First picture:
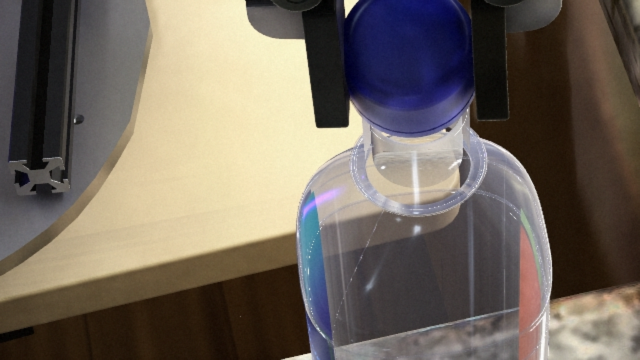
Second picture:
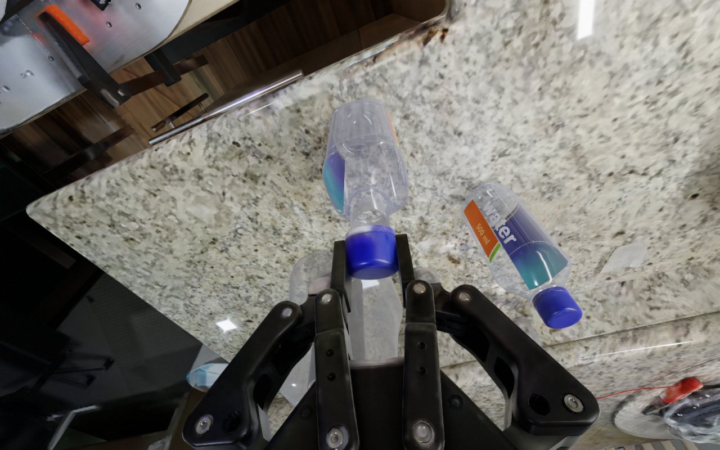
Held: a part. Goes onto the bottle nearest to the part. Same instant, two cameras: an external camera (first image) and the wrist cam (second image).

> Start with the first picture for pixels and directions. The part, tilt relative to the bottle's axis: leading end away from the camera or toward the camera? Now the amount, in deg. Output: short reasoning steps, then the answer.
If it were straight, the part would be seen about 43° from end-on
It's seen about 18° from end-on
Its rear end leans 43 - 18 = 25° toward the camera, so its leading end points away from the camera
Answer: Away, 25°
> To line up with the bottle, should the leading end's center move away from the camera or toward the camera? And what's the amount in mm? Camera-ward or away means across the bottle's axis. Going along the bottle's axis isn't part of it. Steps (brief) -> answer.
The first picture: leading end at [411, 73], bottle at [415, 108]
The second picture: leading end at [370, 236], bottle at [370, 225]
Let g be the gap along the axis, d the offset away from the first picture's camera, and s the offset to the right in the first picture
s ≈ -0.4 mm
In the first picture it looks 8.0 mm out along the axis: 0.67 g + 0.75 d = 8.0
In the second picture it looks 6.6 mm out along the axis: 0.62 g - 0.79 d - 0.06 s = 6.6
Solving: g = 11.3 mm, d = 0.6 mm
Answer: Toward, 0.6 mm
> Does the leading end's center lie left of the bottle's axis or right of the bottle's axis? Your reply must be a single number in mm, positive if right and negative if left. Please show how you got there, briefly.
Leading end at [411, 73], bottle at [415, 108]
Gap along the axis ≈ 11.4 mm
Pushed straight on, it lands at [413, 106]
Its miss has a component of 1.8 px left
Scale that way ≈ 4.31 px/mm
Offset = 1.8 / 4.31 = 0.4 mm
Answer: -0.4
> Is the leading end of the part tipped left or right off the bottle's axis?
Right
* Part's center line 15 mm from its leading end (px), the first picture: [408, 52]
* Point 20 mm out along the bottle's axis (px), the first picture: [412, 49]
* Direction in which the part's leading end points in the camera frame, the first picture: [0.10, 0.25, 0.96]
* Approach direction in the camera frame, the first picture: [0.07, 0.64, 0.77]
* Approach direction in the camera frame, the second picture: [-0.02, -0.61, 0.79]
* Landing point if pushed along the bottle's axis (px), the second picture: [369, 224]
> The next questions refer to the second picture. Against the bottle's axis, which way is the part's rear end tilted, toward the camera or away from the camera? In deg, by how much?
Away, 25°
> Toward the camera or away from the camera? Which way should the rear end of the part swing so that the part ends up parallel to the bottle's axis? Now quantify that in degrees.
Toward, 25°
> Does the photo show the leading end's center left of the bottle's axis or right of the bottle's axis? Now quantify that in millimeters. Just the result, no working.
Left, 0.5 mm
